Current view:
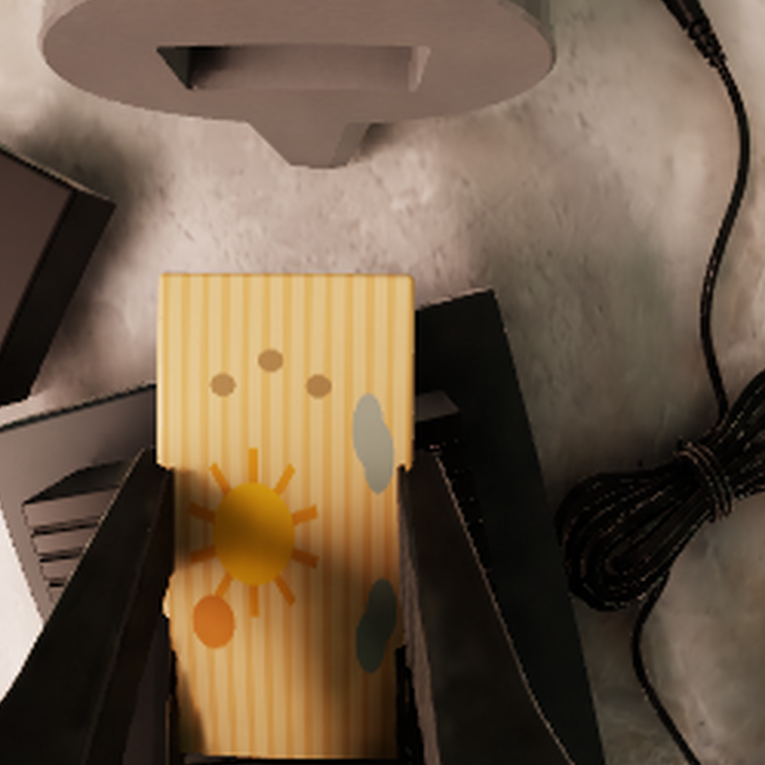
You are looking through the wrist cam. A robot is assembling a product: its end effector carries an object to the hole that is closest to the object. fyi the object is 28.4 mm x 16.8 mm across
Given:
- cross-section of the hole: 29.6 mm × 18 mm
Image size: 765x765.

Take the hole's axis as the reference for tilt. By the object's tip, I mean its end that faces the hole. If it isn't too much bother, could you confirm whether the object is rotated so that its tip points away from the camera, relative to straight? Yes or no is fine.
Yes

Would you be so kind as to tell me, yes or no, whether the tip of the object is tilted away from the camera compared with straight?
Yes

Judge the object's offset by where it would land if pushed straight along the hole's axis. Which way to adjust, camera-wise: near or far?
Near.
